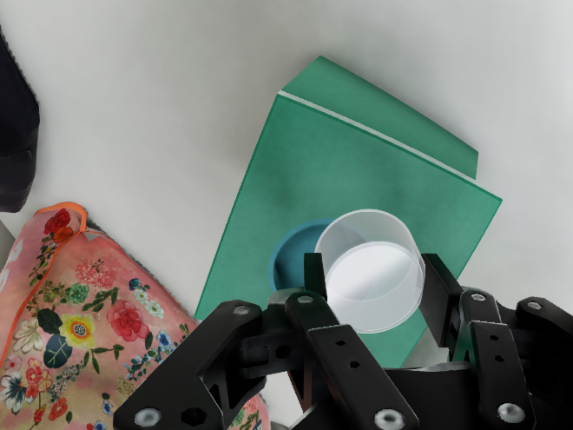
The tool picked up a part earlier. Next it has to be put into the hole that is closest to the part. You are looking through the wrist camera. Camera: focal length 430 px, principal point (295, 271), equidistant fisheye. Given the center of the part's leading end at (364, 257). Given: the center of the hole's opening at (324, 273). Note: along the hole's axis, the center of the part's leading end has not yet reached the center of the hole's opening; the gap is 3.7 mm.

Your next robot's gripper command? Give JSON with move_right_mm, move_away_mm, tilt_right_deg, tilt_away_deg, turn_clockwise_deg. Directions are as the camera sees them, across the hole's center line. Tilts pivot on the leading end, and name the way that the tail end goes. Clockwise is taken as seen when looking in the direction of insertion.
{"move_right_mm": -19.1, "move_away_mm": 4.9, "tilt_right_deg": 1, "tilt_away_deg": -3, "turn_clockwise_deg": 0}
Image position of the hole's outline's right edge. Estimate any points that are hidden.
(375, 261)
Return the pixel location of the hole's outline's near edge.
(312, 225)
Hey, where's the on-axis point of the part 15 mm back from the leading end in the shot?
(369, 274)
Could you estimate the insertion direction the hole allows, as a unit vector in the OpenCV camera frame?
[0.01, -0.45, 0.90]
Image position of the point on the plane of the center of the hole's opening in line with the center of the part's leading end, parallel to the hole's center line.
(363, 254)
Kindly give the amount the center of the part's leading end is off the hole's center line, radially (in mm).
19.7
